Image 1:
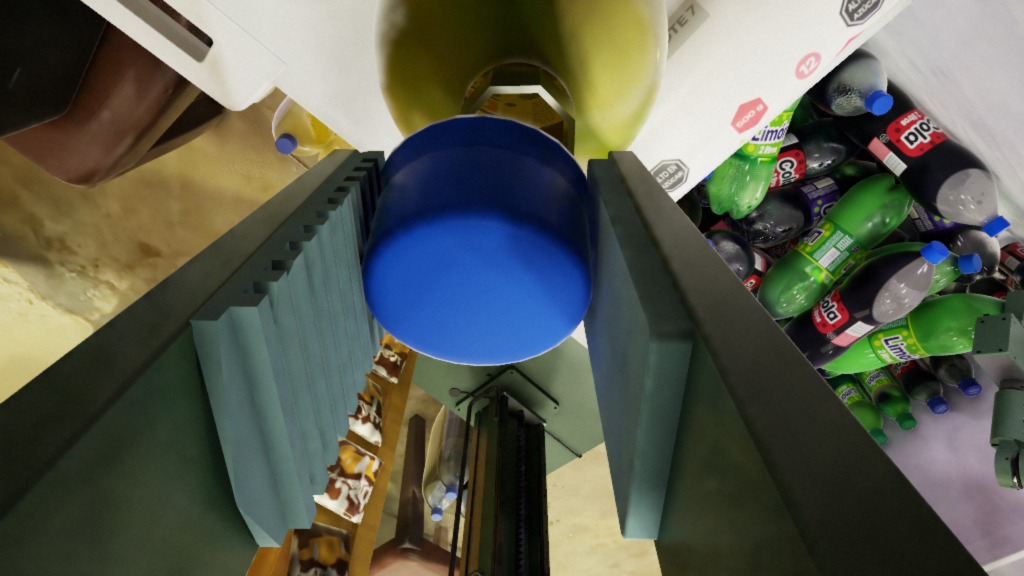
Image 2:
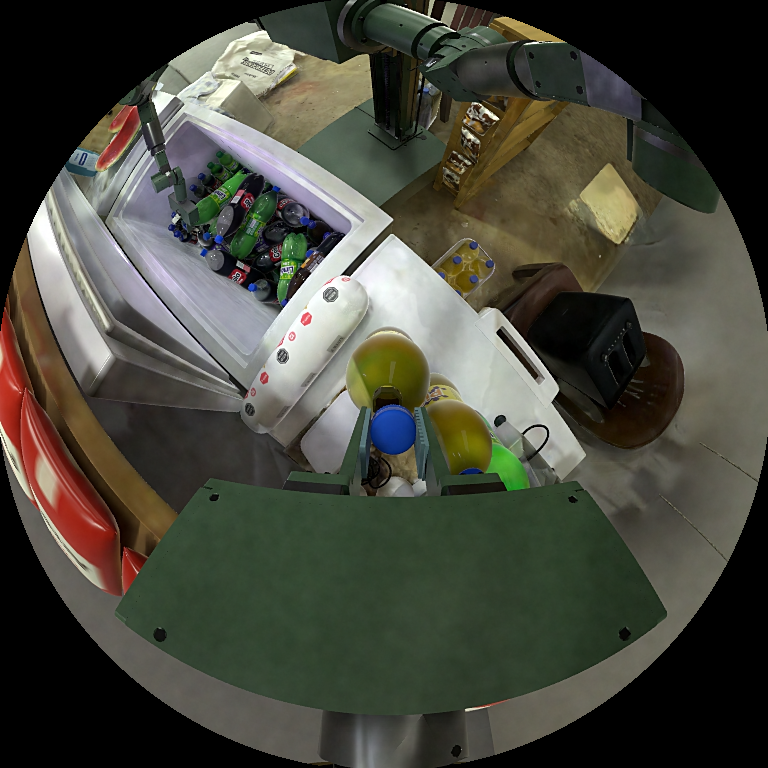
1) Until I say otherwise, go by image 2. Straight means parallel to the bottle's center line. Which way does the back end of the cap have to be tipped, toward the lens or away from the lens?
Away from the lens
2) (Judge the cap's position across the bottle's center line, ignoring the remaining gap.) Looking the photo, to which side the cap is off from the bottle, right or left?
Right
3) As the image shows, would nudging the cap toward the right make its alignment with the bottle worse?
Yes
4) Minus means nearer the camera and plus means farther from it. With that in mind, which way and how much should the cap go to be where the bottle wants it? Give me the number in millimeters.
-3 mm
